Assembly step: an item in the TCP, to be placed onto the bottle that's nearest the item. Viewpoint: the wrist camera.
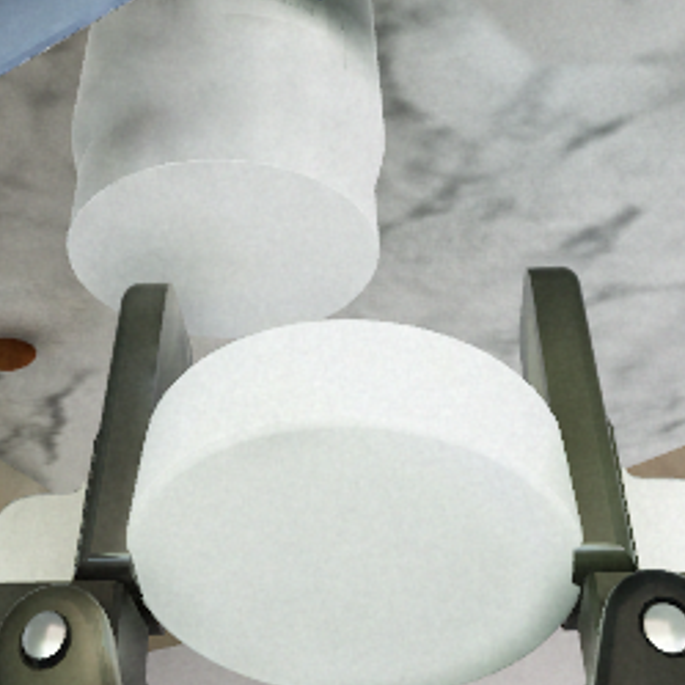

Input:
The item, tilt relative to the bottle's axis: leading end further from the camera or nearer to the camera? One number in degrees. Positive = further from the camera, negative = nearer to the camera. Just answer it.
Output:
13.6
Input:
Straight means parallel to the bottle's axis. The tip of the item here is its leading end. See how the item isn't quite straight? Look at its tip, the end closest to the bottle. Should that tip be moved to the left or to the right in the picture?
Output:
Left
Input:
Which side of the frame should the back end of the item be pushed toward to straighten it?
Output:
Right
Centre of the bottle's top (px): (223, 258)
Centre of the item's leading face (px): (352, 470)
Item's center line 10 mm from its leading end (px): (352, 548)
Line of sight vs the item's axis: 52.7°
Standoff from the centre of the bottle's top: 30.5 mm
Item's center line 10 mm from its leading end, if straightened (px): (357, 559)
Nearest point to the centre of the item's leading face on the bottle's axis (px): (214, 474)
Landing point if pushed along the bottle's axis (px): (341, 253)
